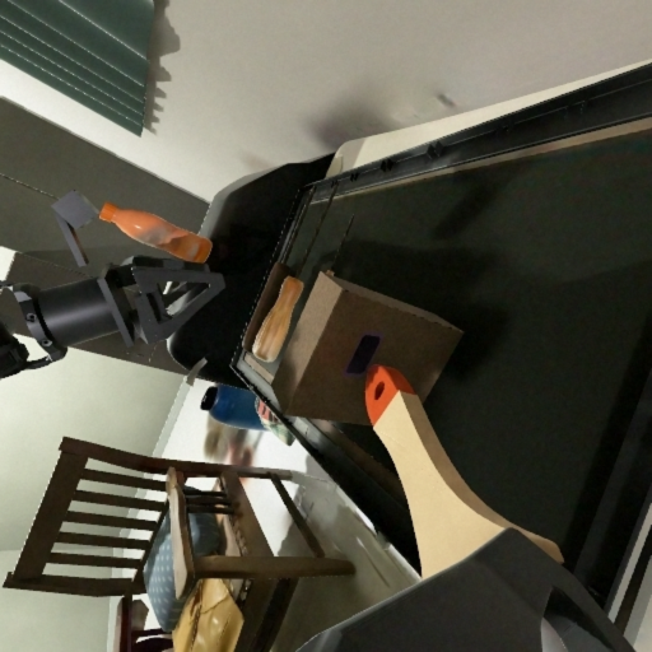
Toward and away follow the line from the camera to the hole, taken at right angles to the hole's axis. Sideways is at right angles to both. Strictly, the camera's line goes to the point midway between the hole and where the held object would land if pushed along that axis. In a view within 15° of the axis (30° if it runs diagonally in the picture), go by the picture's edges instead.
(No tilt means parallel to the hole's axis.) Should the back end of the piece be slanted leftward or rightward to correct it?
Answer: It should be slanted rightward.
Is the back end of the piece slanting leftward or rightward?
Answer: It slants leftward.
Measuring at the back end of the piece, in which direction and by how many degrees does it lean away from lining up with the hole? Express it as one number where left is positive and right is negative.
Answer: +10.8°
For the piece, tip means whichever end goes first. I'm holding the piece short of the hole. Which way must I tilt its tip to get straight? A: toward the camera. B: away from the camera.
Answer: A
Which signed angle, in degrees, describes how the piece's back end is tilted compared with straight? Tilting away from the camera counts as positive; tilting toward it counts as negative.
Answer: -12.5°
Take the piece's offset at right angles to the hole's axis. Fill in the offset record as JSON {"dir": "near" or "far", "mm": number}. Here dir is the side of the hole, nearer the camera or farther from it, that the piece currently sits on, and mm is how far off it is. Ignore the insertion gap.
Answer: {"dir": "far", "mm": 2.4}
